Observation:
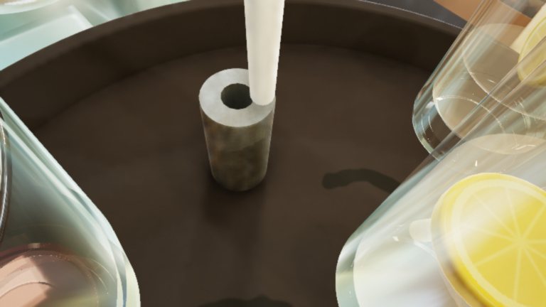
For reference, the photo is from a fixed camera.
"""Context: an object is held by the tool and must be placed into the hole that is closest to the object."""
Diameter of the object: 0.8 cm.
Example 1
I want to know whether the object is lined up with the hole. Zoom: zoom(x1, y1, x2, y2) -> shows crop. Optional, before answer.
zoom(190, 10, 320, 140)
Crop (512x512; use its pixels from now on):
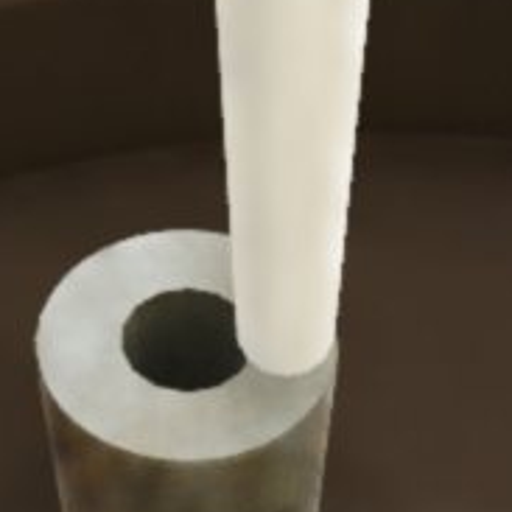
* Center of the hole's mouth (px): [187, 338]
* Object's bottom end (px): [285, 330]
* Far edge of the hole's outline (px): [190, 288]
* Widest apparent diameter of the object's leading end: 97 px
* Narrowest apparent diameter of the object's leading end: 88 px
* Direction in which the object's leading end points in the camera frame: [-0.04, 0.26, 0.96]
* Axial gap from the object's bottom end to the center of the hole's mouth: 3.2 mm
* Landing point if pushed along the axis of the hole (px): [283, 356]
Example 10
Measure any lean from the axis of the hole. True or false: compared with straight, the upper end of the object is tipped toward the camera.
True
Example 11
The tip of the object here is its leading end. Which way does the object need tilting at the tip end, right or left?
Left
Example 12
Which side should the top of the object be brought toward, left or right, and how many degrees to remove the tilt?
Right, 2°
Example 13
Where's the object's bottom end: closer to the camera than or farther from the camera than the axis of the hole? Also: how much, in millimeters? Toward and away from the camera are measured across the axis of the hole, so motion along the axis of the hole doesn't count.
Closer, 1.5 mm
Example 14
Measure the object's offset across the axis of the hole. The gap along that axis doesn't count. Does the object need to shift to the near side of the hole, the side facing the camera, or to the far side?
far
